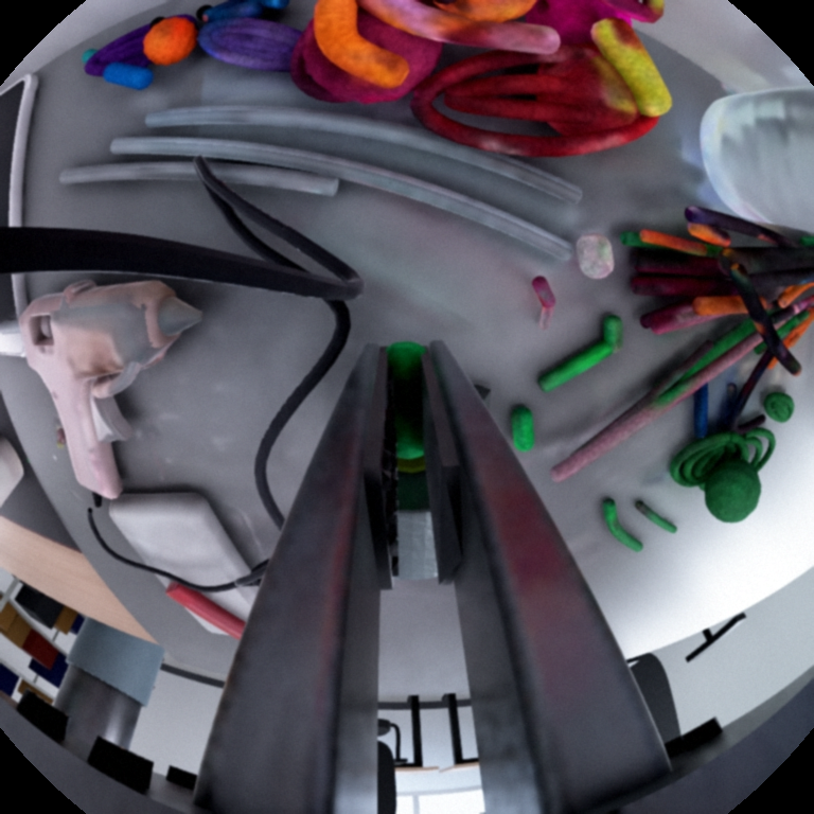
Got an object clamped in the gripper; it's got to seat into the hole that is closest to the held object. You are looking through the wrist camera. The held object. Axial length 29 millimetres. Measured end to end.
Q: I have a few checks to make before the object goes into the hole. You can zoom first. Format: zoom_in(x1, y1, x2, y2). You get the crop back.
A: zoom_in(290, 300, 540, 550)
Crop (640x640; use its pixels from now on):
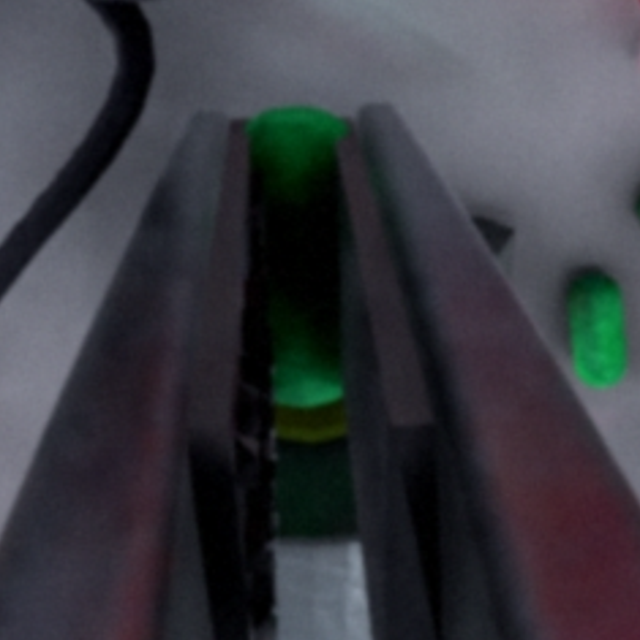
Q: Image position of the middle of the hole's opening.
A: (307, 386)
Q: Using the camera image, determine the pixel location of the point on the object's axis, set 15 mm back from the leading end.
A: (299, 254)
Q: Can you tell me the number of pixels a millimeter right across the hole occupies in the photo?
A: 8.7
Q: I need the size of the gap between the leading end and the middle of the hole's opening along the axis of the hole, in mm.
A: 7 mm
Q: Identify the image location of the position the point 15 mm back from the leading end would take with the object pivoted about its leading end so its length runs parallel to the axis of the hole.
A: (303, 260)
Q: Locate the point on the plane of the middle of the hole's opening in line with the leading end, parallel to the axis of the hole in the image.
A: (305, 442)
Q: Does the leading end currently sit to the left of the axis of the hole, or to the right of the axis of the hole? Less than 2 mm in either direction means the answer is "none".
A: none
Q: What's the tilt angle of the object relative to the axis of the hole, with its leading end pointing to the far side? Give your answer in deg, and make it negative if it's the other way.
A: -4.4
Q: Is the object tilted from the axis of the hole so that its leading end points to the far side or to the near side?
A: Near side
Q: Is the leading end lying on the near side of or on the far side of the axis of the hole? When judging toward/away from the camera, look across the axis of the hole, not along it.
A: Near side
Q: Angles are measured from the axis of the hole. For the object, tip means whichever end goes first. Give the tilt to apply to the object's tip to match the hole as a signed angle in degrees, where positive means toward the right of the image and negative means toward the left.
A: -1.5°
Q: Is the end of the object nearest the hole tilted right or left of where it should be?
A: right
